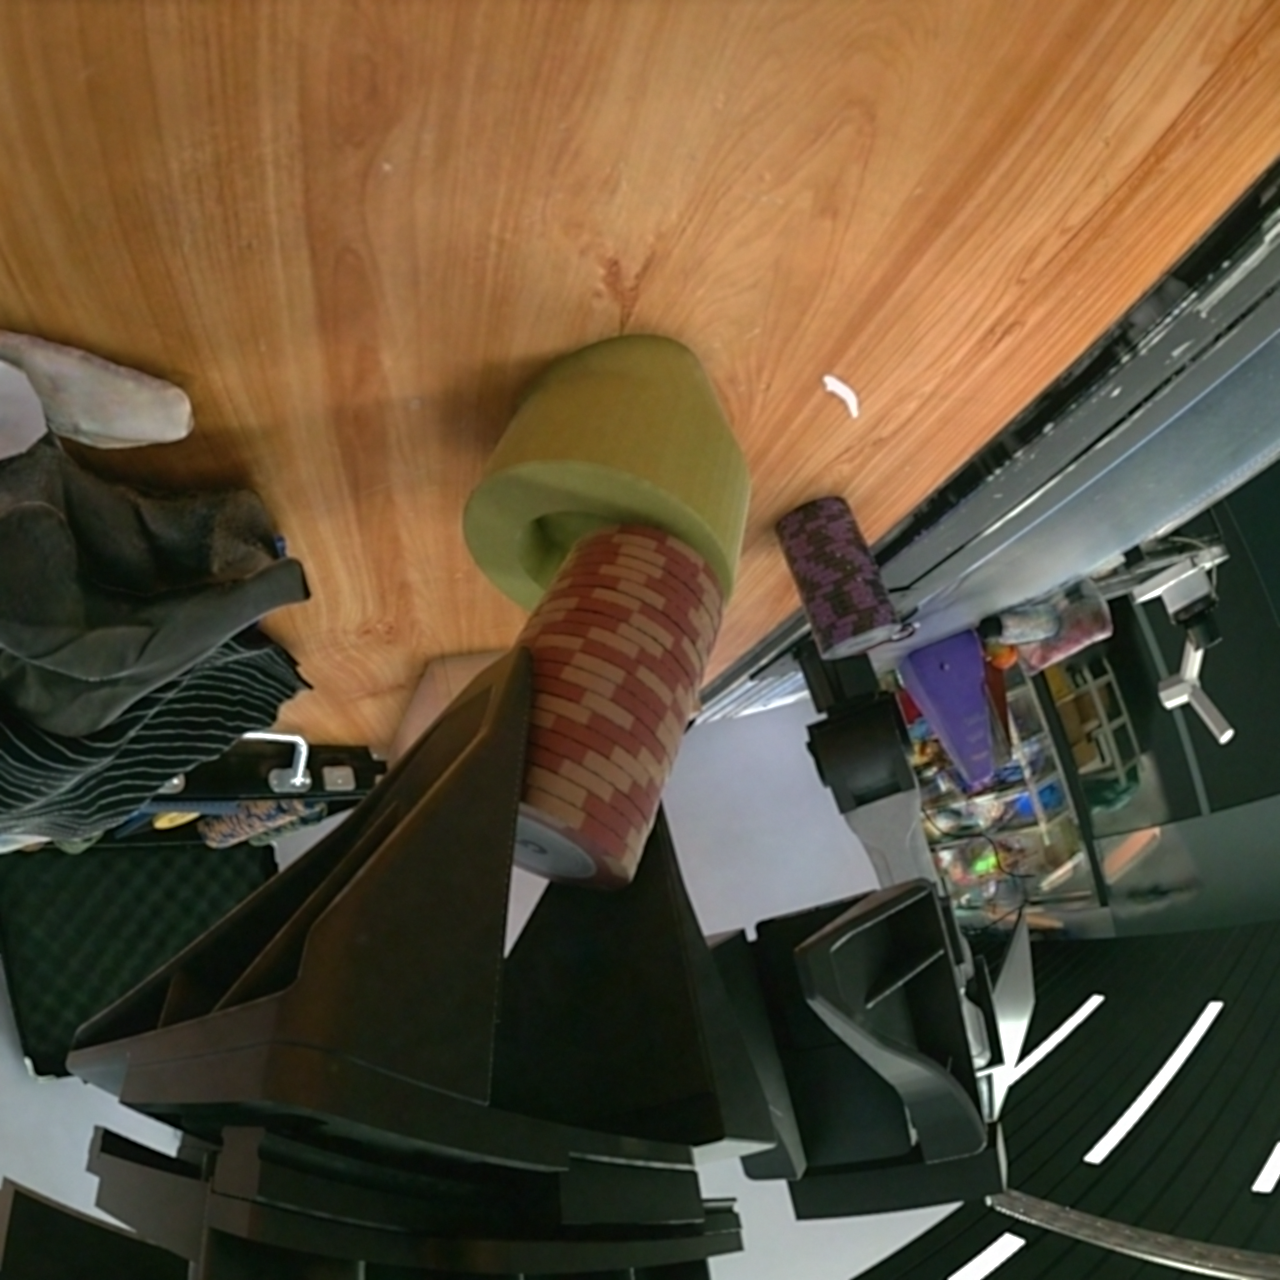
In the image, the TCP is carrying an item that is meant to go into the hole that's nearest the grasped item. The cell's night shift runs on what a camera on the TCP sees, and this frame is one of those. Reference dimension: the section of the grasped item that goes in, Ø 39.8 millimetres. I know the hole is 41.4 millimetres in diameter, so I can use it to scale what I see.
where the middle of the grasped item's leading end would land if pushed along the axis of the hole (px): [650, 567]
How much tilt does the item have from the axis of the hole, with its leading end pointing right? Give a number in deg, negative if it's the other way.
7
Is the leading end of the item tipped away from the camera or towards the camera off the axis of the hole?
away
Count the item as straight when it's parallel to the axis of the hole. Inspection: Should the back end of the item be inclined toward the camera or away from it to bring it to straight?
The back end should be inclined 7° away from the camera.
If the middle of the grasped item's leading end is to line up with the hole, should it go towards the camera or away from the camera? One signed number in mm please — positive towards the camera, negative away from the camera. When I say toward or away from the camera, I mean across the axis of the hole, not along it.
-7.3
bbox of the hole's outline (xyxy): [515, 510, 673, 615]
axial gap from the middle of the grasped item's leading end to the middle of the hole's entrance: 7.0 mm
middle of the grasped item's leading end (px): [643, 590]
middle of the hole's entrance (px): [592, 567]
